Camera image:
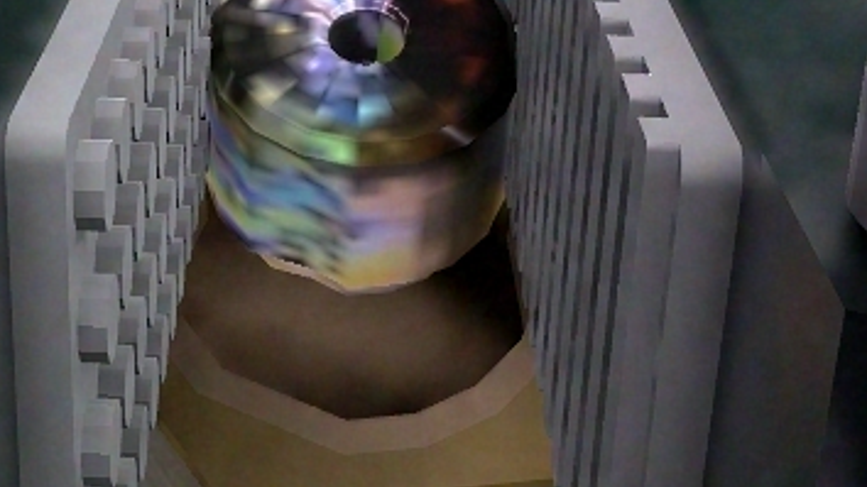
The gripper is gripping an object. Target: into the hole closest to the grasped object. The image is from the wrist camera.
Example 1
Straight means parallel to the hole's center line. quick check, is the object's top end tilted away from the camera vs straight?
yes

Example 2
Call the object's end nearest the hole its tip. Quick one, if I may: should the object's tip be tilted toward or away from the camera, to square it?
Away

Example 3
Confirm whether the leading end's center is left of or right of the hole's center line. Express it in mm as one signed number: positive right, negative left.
0

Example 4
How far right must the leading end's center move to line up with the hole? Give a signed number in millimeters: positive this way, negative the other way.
0

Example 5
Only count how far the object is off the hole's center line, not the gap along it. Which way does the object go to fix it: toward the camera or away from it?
Toward the camera, 1 mm.

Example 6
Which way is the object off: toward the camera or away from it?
Away from the camera, 1 mm.

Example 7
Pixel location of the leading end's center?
(351, 214)

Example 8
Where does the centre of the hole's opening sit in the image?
(357, 242)

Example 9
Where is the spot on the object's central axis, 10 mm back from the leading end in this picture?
(360, 112)

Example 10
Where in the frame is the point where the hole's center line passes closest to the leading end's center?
(358, 224)

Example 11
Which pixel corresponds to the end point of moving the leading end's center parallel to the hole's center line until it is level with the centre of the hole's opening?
(350, 232)
